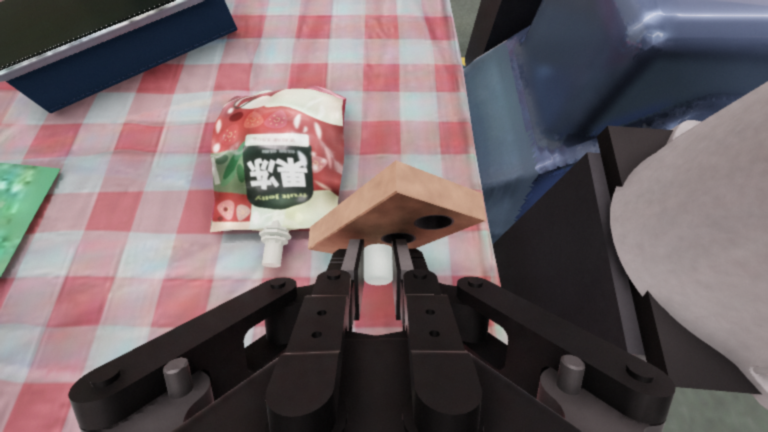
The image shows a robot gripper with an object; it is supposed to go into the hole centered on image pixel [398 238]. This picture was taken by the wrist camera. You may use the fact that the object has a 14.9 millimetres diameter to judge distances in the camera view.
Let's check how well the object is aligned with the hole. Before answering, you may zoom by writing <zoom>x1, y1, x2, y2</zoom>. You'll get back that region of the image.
<zoom>300, 210, 420, 330</zoom>
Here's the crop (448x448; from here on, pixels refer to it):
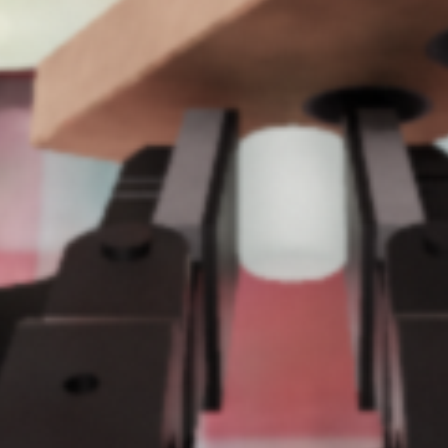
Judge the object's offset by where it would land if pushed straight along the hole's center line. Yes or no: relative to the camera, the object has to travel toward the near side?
No
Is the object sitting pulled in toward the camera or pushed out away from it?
Pulled in toward the camera, 2 mm.
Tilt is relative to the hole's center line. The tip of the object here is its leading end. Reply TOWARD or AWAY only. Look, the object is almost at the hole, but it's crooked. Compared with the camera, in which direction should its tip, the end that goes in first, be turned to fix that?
TOWARD
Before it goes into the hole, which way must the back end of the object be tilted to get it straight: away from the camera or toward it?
The back end must be tilted 6° away from the camera.
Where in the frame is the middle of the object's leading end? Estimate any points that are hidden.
(293,148)
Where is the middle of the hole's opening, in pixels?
(367,107)
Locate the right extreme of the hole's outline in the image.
(426,107)
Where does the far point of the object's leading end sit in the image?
(294,170)
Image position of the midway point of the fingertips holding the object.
(291,199)
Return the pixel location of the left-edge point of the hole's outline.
(308,108)
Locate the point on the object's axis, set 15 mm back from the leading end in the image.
(292,258)
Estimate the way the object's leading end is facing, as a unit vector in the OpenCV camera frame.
[0.00, -0.87, 0.49]
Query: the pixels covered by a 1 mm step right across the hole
7.4
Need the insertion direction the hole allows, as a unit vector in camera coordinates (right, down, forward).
[0.00, -0.92, 0.40]
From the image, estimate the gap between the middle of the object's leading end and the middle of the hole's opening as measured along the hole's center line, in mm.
6 mm
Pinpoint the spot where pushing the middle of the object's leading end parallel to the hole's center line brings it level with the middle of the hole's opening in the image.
(293,102)
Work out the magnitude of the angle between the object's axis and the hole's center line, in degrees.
6°
